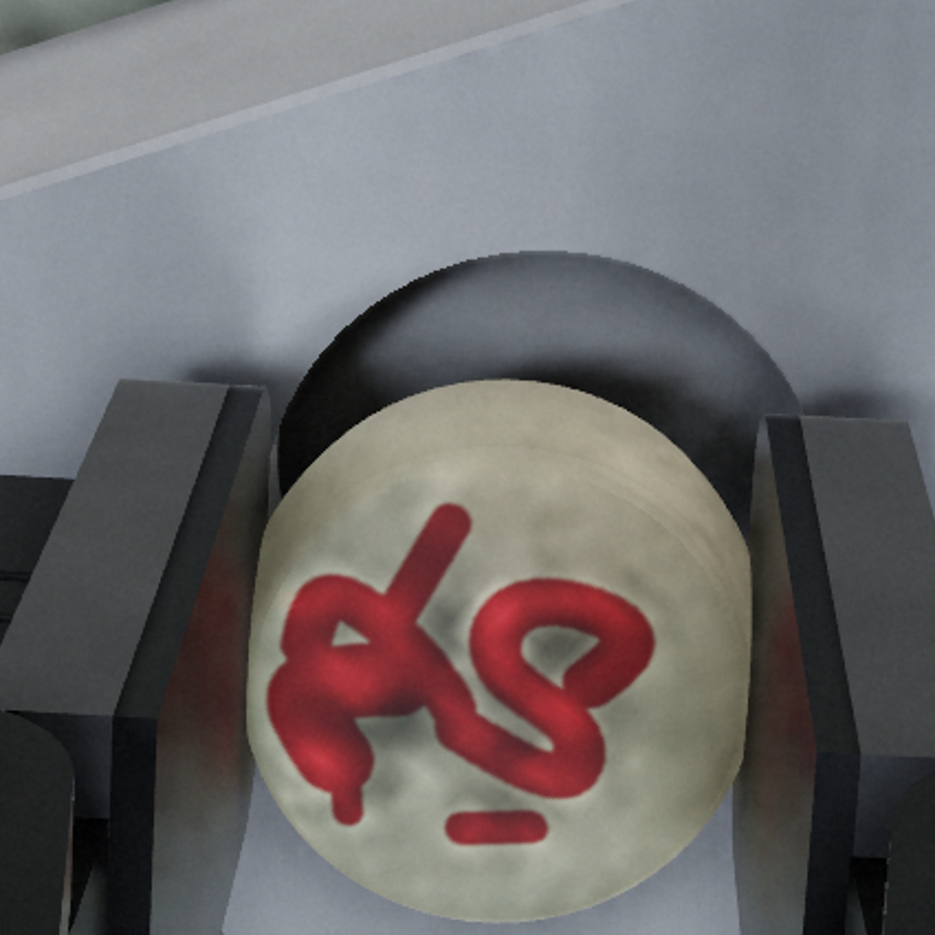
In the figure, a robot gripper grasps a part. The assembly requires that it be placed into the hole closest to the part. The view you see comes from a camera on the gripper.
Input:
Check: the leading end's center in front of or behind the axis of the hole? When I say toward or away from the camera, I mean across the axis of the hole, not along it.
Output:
Behind
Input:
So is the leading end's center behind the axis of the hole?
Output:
Yes
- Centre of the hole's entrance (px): [545, 516]
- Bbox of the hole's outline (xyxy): [264, 250, 825, 771]
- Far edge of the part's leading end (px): [491, 821]
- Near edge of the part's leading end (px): [518, 369]
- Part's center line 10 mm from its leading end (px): [498, 692]
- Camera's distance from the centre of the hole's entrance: 16.4 cm
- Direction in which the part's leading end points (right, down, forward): [-0.02, -0.22, 0.98]
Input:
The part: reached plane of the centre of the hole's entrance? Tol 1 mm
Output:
Yes
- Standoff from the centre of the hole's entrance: 0.2 mm
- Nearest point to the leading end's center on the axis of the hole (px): [545, 518]
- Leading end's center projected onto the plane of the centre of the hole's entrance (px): [505, 596]
